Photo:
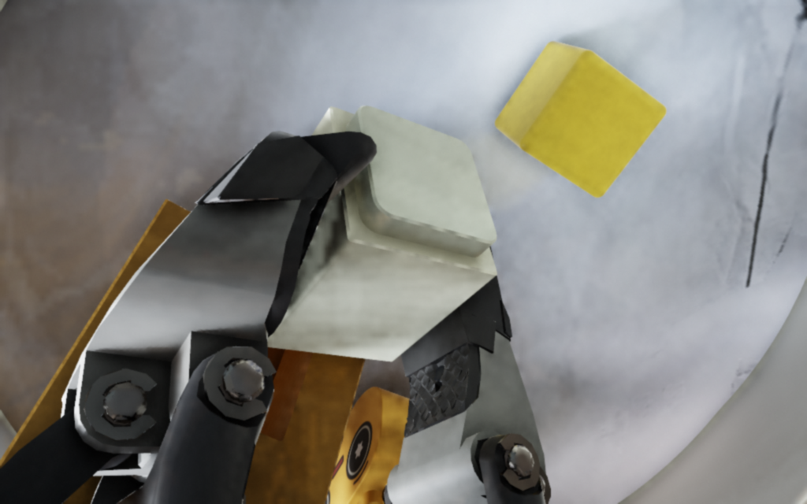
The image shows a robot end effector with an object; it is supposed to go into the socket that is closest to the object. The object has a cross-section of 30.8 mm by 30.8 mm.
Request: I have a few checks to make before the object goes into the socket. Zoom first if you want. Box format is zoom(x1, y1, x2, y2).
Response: zoom(40, 50, 470, 480)
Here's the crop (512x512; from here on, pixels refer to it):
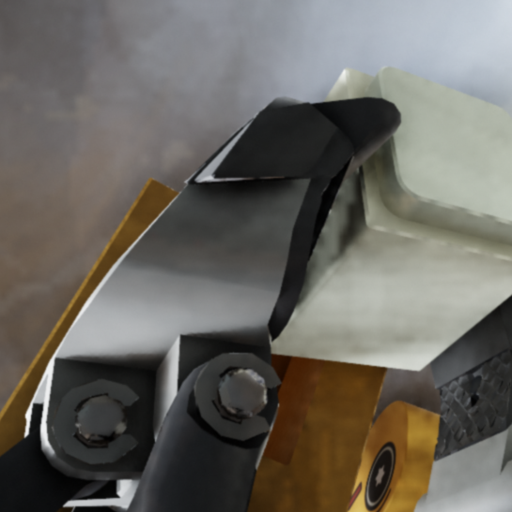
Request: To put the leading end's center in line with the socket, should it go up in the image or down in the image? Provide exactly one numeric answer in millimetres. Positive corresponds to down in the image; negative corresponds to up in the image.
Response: 8.3
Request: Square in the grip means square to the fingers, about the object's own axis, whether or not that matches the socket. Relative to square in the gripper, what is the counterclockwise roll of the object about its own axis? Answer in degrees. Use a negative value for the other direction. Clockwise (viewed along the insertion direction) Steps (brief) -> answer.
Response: Across its leading end, its midline runs from [257, 273] to [408, 300]
Square in the fingers, that would run from [258, 262] to [409, 310]
So it's rolled about 9° counterclockwise
Final answer: 9
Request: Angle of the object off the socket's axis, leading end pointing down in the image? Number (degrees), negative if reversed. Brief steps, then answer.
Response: Leading end at [338, 287]
30 mm back along its center line: [423, 190]
If it were straight, that would be at [425, 212]
The difference has a component of 21.6 px up in the image
At about 5.28 px/mm, that's 21.6 / 5.28 = 4.1 mm
Its back end leans asin(4.1 / 30) = 8° that way, so its leading end points down in the image
Final answer: 8
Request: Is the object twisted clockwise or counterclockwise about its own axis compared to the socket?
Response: counterclockwise
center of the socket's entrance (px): [240, 350]
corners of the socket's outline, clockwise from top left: [195, 241], [340, 317], [288, 466], [114, 391]
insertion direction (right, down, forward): [-0.55, 0.44, 0.71]
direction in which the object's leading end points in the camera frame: [-0.53, 0.55, 0.64]
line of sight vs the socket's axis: 27°
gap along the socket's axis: 18.6 mm
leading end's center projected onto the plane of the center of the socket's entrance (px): [296, 323]
